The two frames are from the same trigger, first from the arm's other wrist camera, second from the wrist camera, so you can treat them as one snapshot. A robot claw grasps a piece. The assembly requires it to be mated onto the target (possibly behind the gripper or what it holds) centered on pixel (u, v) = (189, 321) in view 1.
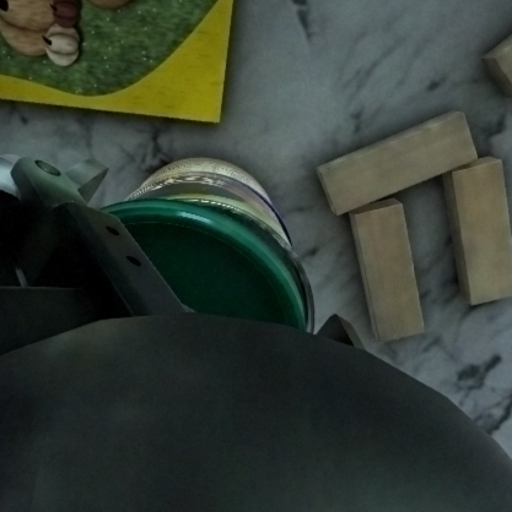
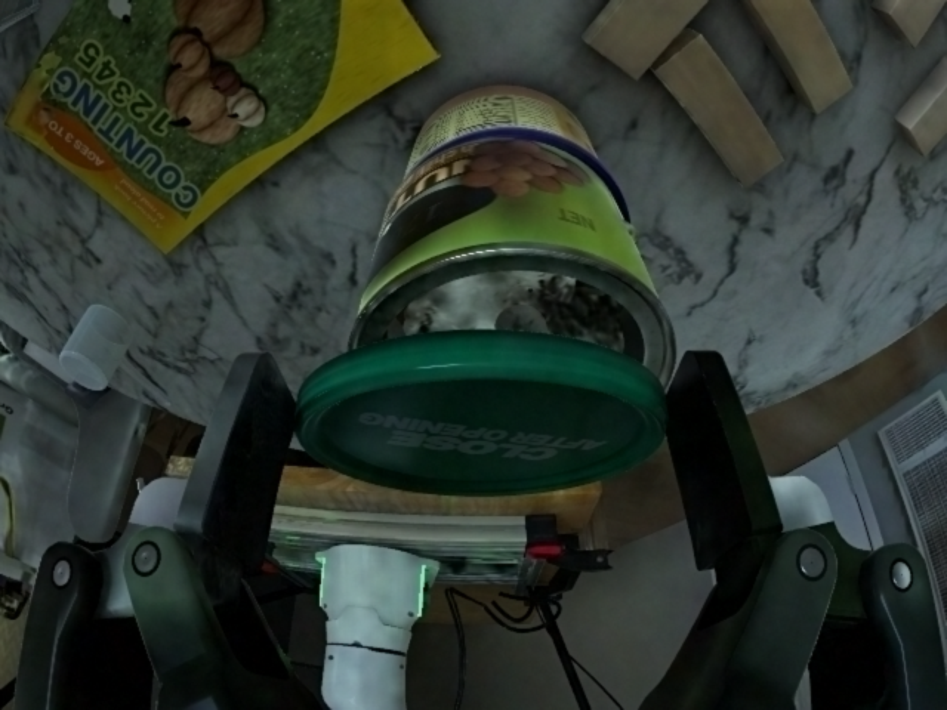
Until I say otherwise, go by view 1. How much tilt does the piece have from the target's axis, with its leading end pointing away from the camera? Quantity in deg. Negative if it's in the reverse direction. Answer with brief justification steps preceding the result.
Leading end at x=166, y=325
10 mm back along its center line: x=159, y=344
If it were straight, that would be at x=162, y=339
The difference has a component of 5.6 px away from the camera
At about 3.01 px/mm, that's 5.6 / 3.01 = 1.9 mm
Its back end leans asin(1.9 / 10) = 11° that way, so its leading end points towards the camera
Final answer: -11

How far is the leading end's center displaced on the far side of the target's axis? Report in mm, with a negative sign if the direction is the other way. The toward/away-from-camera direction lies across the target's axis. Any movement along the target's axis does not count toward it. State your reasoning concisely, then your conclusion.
View 1: leading end at x=166, y=325, target at x=189, y=321
View 2: leading end at x=481, y=427, target at x=512, y=385
Let g be the gap along the axis, d the offset away from view 1's camera, and s the offset to the right in view 1
s ≈ -7.3 mm
In view 1 it looks 2.3 mm out along the axis: 0.42 g + 0.91 d + 0.04 s = 2.3
In view 2 it looks 9.7 mm out along the axis: 0.8 g + 0.57 d - 0.2 s = 9.7
Solving: g = 12.3 mm, d = -2.8 mm
Final answer: -2.8

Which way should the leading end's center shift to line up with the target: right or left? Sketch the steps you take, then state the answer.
Leading end at x=166, y=325, target at x=189, y=321
Gap along the axis ≈ 12.3 mm
Pushed straight on, it lands at x=169, y=310
Its miss has a component of 21.7 px left
Scale that way ≈ 2.95 px/mm
Offset = 21.7 / 2.95 = 7.4 mm
Final answer: right
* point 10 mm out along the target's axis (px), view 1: x=187, y=334
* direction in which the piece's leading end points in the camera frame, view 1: [0.12, -0.43, 0.90]
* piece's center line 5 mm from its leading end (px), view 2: x=481, y=446
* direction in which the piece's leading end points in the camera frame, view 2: [0.00, -0.87, 0.49]
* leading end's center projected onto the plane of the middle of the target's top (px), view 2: x=482, y=386
